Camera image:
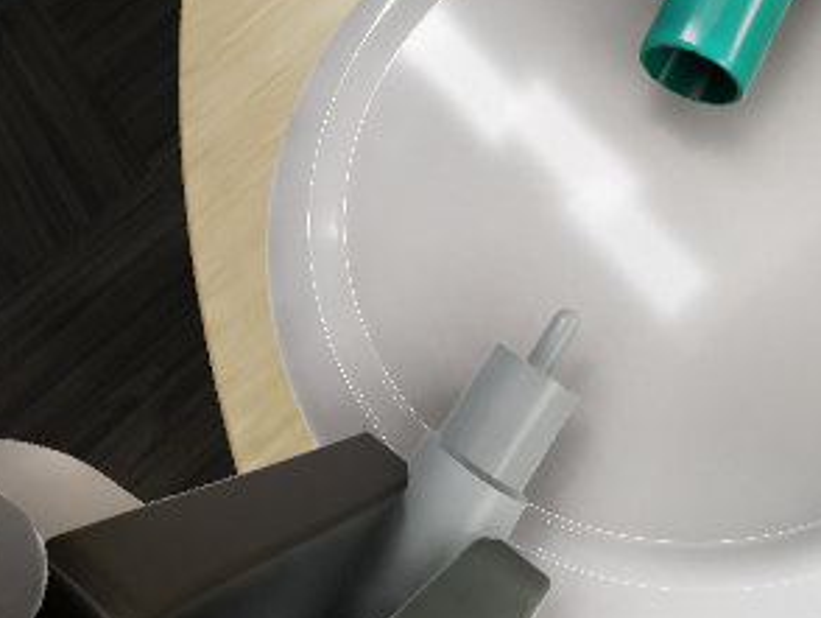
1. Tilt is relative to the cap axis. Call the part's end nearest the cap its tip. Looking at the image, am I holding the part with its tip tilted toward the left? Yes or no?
No
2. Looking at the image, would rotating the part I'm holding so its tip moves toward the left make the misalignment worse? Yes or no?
No
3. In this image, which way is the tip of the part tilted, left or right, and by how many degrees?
Right, 6 degrees
